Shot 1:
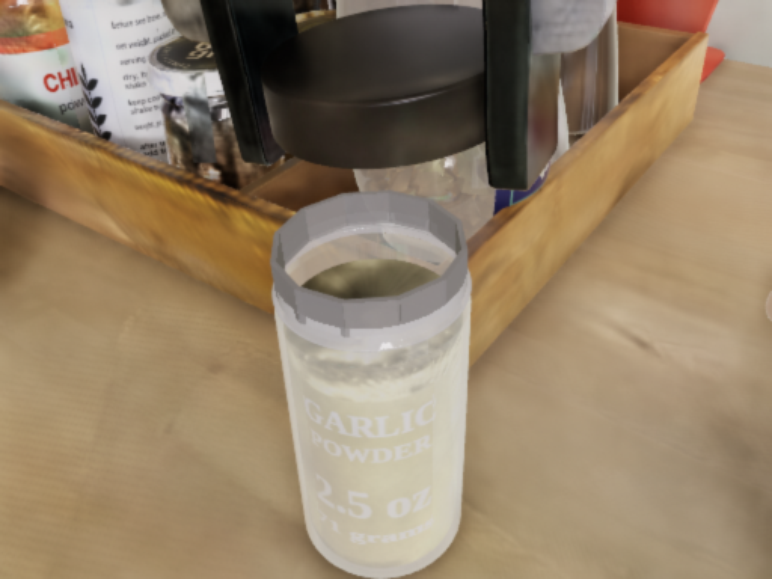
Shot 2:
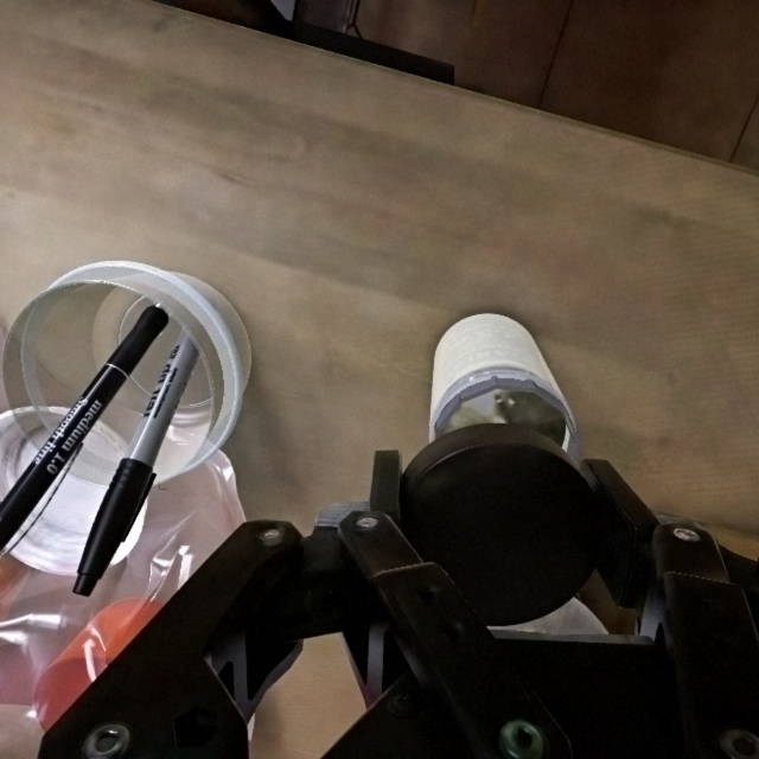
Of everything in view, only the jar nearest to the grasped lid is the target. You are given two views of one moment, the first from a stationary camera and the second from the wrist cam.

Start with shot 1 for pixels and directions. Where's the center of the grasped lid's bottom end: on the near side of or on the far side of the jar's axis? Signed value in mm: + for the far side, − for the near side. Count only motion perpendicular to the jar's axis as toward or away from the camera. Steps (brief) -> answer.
Shot 1: leading end at [395, 109], jar at [367, 240]
Shot 2: leading end at [490, 512], jar at [506, 454]
Let g be the gap along the axis, d the offset away from shot 1's camera, and s the offset to the right in shot 1
s ≈ 8.0 mm
In shot 1 it looks 26.3 mm out along the axis: 0.83 g + 0.56 d - 0.02 s = 26.3
In shot 2 it looks 14.0 mm out along the axis: 0.42 g + 0.9 d + 0.12 s = 14.0
Solving: g = 32.3 mm, d = -0.6 mm
Final answer: -0.6

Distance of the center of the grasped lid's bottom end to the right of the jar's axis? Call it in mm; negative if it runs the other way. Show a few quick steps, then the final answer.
Leading end at [395, 109], jar at [367, 240]
Gap along the axis ≈ 32.2 mm
Pushed straight on, it lands at [402, 239]
Its miss has a component of 34.4 px right
Scale that way ≈ 4.3 px/mm
Offset = 34.4 / 4.3 = 8.0 mm
Final answer: 8.0

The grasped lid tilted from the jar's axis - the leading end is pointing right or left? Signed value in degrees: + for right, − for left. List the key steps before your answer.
Leading end at [395, 109]
10 mm back along its center line: [389, 62]
If it were straight, that would be at [393, 62]
The difference has a component of 3.7 px left
At about 5.06 px/mm, that's 3.7 / 5.06 = 0.7 mm
Its tail end leans asin(0.7 / 10) = 4° that way, so its leading end points right
Final answer: 4
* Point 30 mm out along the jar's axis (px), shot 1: [357, 121]
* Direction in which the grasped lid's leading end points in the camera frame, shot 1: [0.13, 0.79, 0.60]
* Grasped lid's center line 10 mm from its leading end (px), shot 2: [497, 532]
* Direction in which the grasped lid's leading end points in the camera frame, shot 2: [0.02, -0.28, 0.96]
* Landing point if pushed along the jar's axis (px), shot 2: [481, 461]

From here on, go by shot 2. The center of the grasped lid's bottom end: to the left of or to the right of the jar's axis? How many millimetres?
Left, 8.0 mm

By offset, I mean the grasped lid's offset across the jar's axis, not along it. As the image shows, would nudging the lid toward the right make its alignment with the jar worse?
No

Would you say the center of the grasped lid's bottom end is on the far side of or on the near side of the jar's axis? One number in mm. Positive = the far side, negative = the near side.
1.0

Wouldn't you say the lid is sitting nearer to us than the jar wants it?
No
